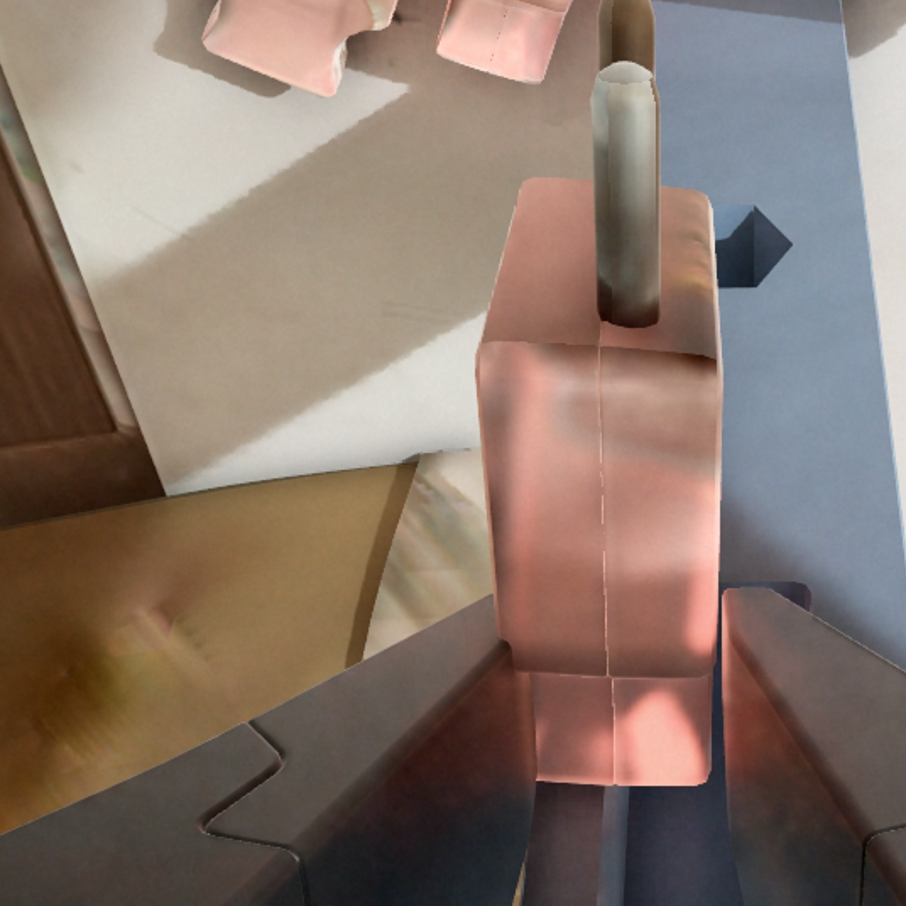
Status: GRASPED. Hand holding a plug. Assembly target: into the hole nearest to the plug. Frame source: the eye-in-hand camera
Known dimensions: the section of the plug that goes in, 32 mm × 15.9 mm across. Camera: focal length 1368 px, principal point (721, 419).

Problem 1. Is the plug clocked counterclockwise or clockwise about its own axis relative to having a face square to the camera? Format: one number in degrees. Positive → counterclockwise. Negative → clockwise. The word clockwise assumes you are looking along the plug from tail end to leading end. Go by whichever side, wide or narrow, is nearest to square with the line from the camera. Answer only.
-2
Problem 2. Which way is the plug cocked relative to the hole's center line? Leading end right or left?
Left
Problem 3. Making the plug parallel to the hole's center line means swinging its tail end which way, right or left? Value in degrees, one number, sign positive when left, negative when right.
+4
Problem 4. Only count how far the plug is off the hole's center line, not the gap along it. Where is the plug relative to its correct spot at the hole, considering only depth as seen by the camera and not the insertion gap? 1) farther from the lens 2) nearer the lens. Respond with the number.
1
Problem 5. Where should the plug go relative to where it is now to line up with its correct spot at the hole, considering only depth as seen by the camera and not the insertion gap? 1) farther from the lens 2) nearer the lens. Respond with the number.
2
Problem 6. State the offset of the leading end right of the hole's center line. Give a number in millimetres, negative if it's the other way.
-7.9
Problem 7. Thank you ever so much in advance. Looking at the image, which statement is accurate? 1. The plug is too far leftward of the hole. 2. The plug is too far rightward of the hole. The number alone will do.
1
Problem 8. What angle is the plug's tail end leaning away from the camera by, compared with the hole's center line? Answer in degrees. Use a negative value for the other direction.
+15
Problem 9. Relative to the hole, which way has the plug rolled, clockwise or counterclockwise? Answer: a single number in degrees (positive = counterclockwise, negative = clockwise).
+2
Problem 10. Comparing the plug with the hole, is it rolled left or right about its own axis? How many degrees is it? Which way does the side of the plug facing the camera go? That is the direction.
2° right
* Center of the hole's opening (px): (714, 739)
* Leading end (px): (621, 706)
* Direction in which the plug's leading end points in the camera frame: [-0.03, 0.86, 0.51]
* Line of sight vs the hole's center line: 31°
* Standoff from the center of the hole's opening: 3.5 mm
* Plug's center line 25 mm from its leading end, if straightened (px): (599, 524)
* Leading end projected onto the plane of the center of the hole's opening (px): (624, 727)
